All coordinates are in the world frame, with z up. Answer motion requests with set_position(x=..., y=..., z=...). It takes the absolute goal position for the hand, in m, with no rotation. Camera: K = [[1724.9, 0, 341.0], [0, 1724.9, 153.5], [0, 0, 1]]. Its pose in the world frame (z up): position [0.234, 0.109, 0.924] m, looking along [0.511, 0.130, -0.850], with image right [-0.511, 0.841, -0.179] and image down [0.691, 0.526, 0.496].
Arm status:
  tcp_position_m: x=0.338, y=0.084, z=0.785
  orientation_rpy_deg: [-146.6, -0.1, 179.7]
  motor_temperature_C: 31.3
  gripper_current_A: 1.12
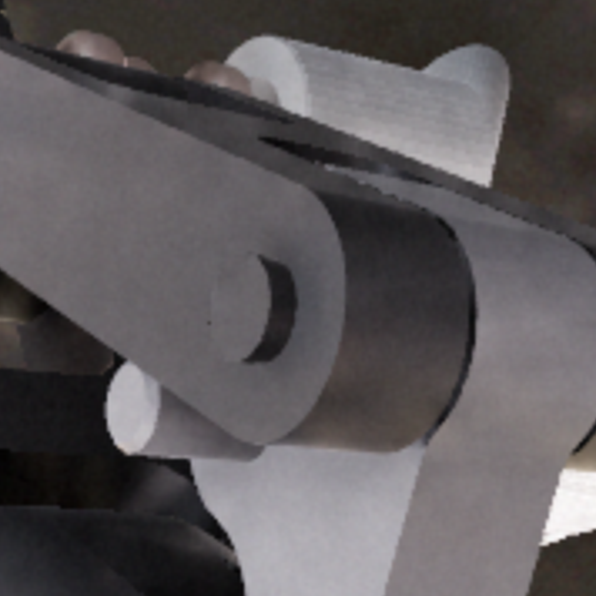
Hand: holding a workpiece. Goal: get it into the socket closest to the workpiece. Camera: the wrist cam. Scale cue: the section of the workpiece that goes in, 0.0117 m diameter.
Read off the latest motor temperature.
31.3 C
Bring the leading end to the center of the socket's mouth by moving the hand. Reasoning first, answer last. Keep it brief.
Now at x=0.338, y=0.084, z=0.785
Move by x=0.000, y=0.002, z=0.000
x: 0.338 + 0.000 = 0.338
y: 0.084 + 0.002 = 0.086
z: 0.785 + 0.000 = 0.785
So: set_position(x=0.338, y=0.086, z=0.785)
